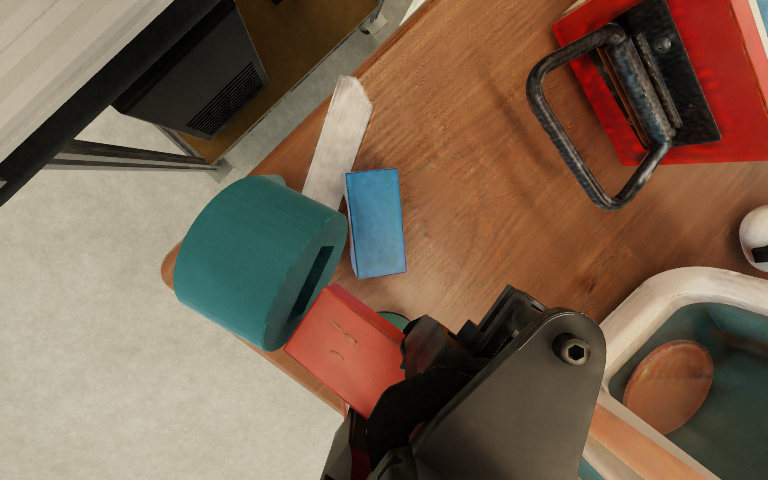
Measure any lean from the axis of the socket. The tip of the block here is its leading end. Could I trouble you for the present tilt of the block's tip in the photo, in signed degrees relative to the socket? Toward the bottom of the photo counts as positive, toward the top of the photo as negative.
-9°
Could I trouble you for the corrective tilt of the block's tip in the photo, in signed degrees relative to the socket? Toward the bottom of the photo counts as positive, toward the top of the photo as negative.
+9°
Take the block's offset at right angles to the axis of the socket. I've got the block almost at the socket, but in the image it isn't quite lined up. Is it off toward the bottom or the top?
bottom
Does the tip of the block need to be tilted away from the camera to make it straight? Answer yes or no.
no
